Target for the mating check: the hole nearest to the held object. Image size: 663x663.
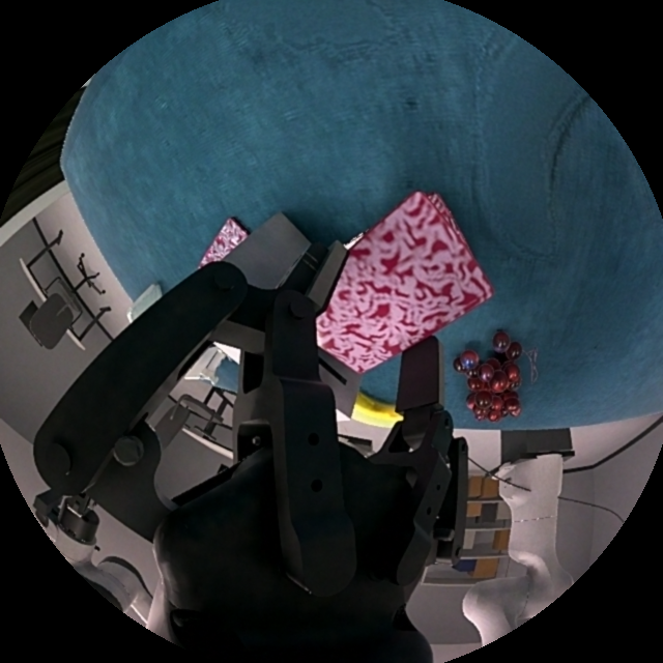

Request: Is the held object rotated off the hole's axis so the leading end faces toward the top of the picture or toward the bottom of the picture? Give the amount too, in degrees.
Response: Down, 12°
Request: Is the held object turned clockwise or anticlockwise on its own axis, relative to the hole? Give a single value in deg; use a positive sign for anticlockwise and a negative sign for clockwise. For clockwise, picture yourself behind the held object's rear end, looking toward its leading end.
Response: 1
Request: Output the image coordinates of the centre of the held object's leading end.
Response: (323, 347)
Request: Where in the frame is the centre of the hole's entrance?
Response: (308, 351)
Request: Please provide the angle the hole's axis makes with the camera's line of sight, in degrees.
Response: 43°
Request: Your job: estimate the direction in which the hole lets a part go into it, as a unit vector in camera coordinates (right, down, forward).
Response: [-0.70, 0.30, 0.65]
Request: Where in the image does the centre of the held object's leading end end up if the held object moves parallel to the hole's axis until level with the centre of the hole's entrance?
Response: (309, 352)
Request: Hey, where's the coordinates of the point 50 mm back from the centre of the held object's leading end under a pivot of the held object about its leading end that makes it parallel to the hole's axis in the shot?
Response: (402, 317)
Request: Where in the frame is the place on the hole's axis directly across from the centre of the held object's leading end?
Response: (322, 345)
